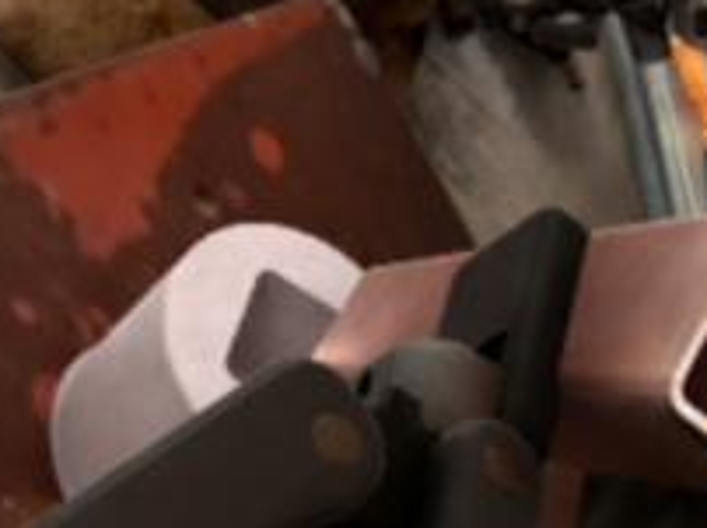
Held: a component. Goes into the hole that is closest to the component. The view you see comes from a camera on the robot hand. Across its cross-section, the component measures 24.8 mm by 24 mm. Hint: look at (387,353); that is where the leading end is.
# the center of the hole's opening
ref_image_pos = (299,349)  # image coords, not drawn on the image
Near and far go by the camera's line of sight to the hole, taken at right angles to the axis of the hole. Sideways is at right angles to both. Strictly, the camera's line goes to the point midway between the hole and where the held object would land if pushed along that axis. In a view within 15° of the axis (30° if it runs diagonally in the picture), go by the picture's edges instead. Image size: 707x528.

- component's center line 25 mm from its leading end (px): (446,353)
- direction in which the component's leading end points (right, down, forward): [-0.46, -0.01, 0.89]
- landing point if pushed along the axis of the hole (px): (361,371)
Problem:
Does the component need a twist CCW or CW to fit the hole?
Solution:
It needs a 3° twist CCW.
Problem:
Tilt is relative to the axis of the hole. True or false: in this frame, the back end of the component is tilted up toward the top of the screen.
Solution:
False
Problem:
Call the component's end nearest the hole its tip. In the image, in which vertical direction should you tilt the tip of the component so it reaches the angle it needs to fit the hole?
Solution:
Down
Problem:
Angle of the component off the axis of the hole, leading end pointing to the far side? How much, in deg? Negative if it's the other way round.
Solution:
25
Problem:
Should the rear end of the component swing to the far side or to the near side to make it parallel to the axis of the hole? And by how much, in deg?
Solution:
far side, 25 deg
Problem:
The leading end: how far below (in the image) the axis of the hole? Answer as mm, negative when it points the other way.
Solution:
10.2
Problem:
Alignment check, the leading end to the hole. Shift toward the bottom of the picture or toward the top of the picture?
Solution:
up
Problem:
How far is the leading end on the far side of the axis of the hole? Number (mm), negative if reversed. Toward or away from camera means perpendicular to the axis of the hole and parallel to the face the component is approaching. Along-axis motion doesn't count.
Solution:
8.8
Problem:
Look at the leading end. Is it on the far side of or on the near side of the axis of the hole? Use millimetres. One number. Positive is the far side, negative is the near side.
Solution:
8.8
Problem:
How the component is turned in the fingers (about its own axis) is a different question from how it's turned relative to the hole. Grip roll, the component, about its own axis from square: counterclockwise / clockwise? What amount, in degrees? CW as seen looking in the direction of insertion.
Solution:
clockwise, 1 deg
